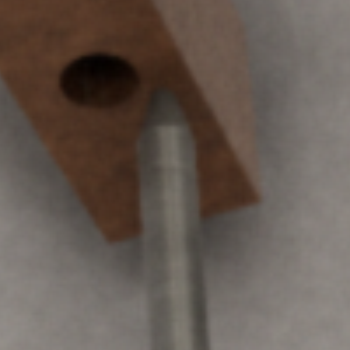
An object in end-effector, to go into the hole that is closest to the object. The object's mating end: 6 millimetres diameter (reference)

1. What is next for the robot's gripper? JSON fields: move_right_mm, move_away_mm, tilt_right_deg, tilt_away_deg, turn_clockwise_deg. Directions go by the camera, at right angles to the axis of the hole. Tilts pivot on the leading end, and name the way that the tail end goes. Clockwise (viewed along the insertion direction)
{"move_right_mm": -6.6, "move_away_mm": -1.7, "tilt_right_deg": 0, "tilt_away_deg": 1, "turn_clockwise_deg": 0}

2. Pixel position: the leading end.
[162, 94]

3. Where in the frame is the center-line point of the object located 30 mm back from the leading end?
[177, 317]

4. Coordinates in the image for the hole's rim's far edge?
[101, 108]

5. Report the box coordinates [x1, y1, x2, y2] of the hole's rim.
[59, 53, 138, 108]

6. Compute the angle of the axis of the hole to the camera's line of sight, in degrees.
48°

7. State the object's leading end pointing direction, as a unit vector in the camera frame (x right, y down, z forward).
[-0.08, -0.85, 0.52]

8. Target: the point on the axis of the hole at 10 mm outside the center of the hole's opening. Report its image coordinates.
[103, 153]

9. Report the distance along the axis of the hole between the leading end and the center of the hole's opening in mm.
0.9 mm

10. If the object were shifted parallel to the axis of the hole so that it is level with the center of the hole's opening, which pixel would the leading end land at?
[162, 88]
